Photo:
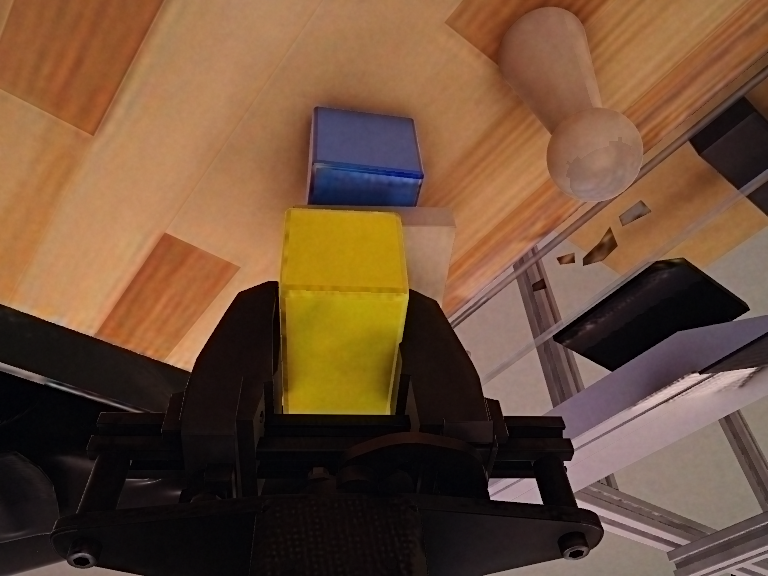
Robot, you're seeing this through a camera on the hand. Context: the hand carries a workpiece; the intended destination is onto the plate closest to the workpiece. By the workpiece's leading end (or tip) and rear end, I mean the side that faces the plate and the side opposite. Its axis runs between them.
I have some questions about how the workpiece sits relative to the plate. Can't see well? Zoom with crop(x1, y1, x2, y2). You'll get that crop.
crop(180, 70, 590, 480)
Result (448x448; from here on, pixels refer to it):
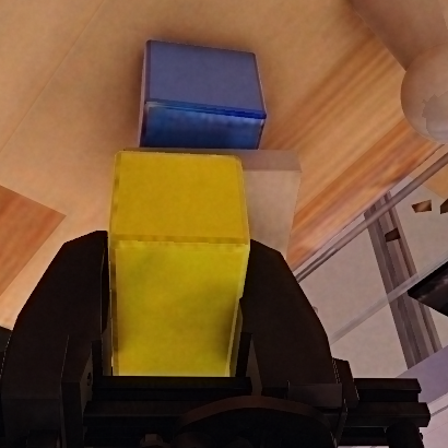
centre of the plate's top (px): [208, 237]
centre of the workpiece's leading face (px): [174, 246]
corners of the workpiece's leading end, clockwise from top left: [115, 147], [242, 152], [219, 322], [119, 320]
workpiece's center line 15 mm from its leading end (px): [173, 291]
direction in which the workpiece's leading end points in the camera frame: [-0.05, -0.70, 0.71]
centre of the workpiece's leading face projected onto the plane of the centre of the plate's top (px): [173, 232]

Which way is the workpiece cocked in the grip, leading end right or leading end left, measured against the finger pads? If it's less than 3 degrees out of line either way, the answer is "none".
none

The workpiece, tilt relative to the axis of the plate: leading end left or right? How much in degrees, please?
right, 0.5 degrees

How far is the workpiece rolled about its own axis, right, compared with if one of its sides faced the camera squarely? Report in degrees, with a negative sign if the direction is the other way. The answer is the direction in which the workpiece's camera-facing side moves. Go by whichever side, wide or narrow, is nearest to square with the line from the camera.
2.1

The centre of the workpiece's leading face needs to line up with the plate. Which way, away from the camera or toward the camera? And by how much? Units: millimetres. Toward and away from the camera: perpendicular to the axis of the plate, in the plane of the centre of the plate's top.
away, 2 mm

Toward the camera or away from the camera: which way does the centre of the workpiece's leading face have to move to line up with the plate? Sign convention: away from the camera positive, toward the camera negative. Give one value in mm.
2
